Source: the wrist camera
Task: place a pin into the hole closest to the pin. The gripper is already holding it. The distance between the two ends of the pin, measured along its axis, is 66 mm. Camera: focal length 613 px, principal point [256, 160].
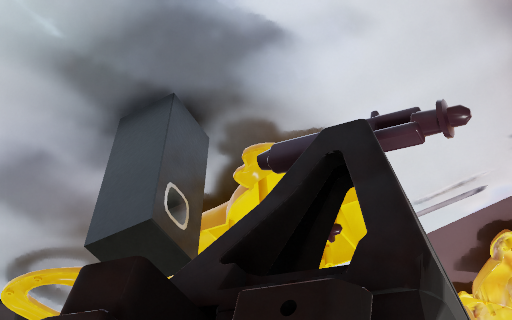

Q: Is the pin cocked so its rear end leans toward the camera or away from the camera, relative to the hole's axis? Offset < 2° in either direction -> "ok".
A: toward
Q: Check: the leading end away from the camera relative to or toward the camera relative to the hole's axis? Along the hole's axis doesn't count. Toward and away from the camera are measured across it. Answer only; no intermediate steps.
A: toward
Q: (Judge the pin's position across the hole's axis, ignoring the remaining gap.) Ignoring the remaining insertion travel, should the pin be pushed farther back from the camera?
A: Yes.
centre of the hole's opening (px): [177, 205]
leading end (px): [261, 162]
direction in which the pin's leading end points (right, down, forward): [-0.85, 0.20, 0.49]
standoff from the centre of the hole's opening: 35.5 mm
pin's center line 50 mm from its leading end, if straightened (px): [409, 100]
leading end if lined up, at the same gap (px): [267, 168]
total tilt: 13.7°
